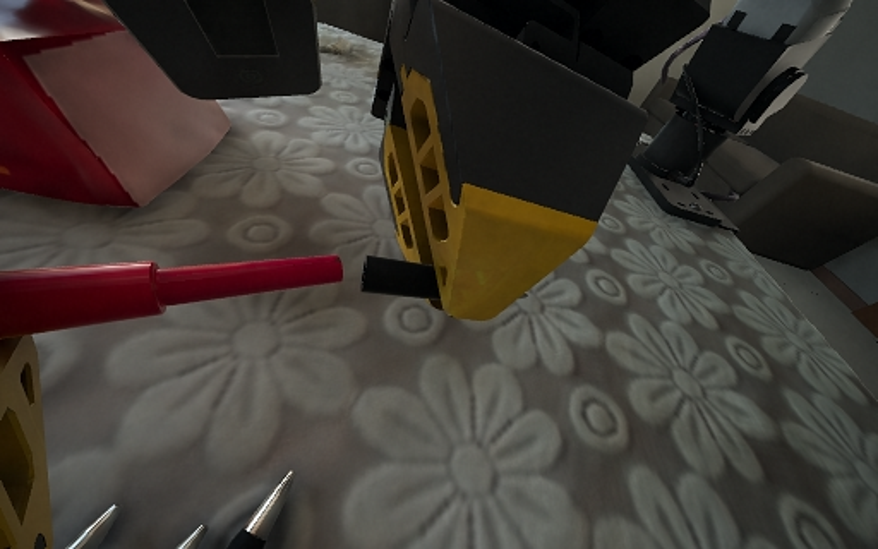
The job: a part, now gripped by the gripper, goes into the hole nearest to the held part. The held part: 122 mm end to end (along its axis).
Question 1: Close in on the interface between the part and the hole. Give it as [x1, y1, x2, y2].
[220, 170, 400, 350]
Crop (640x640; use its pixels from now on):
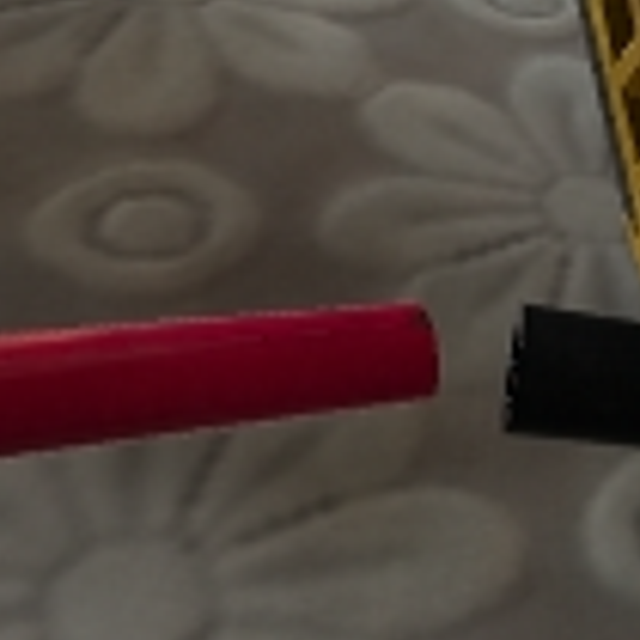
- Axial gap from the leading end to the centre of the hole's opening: 7 mm
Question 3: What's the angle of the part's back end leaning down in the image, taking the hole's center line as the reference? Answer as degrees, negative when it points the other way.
14.0
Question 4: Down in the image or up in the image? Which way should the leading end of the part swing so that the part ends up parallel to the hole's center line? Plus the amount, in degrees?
14.0° down
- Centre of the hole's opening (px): (512, 368)
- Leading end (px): (422, 351)
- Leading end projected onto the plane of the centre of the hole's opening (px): (512, 363)
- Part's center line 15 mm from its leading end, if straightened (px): (202, 322)
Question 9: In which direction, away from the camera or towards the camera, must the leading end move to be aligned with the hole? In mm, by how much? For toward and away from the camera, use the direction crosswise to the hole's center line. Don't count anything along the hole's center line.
Can't tell exactly from this view: somewhere between 20 mm towards and 7 mm away. I'd look again from closer, or from another side.
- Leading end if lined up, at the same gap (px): (422, 357)
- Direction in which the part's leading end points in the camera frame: [0.80, -0.12, 0.59]
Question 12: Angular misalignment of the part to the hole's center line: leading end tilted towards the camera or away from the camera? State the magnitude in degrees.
17.2° away
